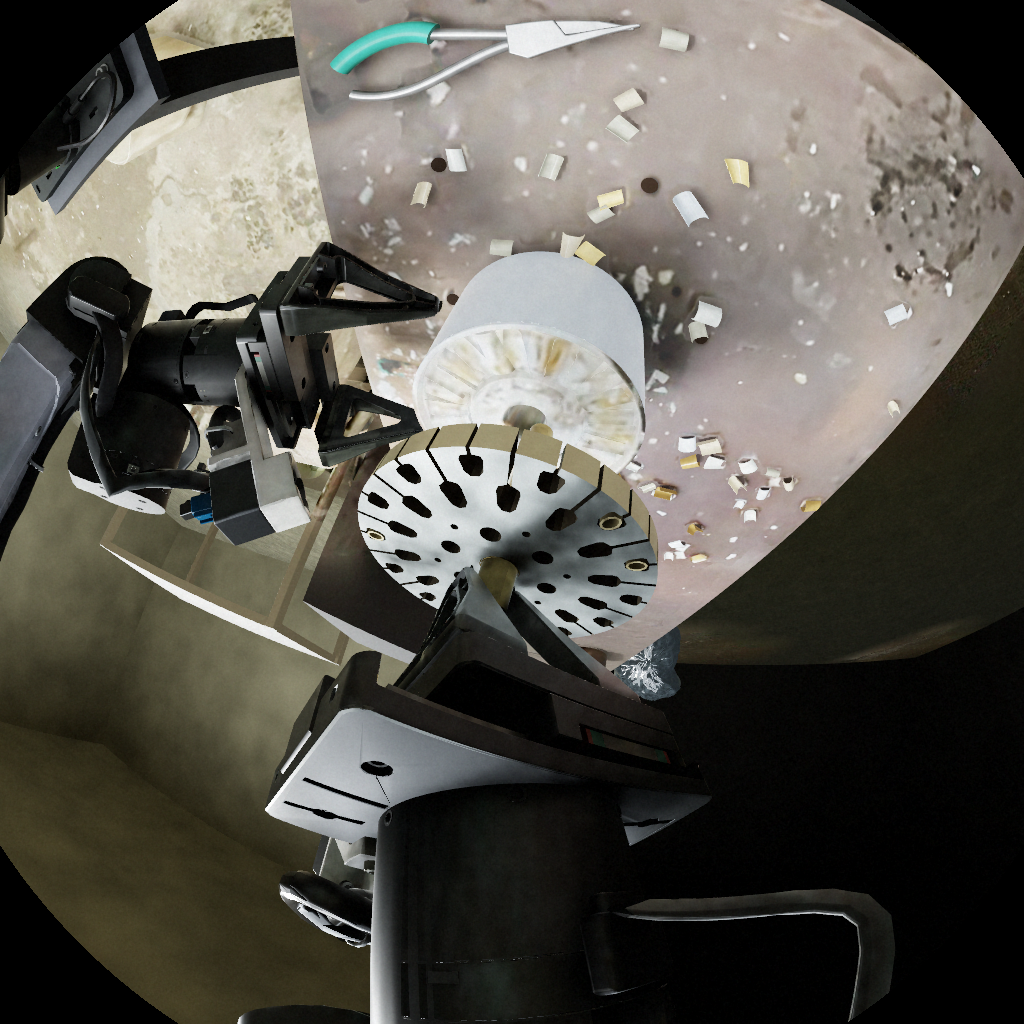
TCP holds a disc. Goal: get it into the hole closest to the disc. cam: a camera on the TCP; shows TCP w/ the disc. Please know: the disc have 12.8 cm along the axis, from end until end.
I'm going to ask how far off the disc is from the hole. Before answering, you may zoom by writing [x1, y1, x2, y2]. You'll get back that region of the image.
[470, 390, 600, 520]
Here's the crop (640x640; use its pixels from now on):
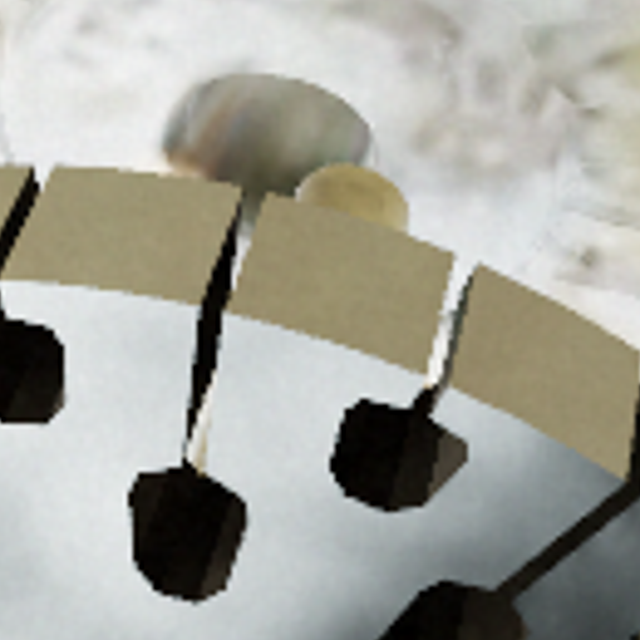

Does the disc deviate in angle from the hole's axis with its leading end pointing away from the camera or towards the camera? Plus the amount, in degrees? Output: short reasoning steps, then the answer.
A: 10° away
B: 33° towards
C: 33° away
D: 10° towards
Leading end at (352, 210)
50 mm back along its center line: (253, 530)
If it were straight, that would be at (269, 589)
The difference has a component of 46.2 px towards the camera
At about 5.45 px/mm, that's 46.2 / 5.45 = 8.5 mm
Its tail end leans asin(8.5 / 50) = 10° that way, so its leading end points away from the camera
So: A

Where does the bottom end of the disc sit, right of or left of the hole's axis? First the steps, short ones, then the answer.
Leading end at (352, 210), hole at (274, 155)
Gap along the axis ≈ 6.9 mm
Pushed straight in, it lands at (362, 166)
Its miss has a component of 88.3 px right
Scale that way ≈ 8.84 px/mm
Offset = 88.3 / 8.84 = 10.0 mm
So: Right

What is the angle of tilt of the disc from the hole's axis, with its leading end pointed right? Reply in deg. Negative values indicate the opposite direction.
+3

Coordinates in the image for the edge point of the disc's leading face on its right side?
(410, 226)
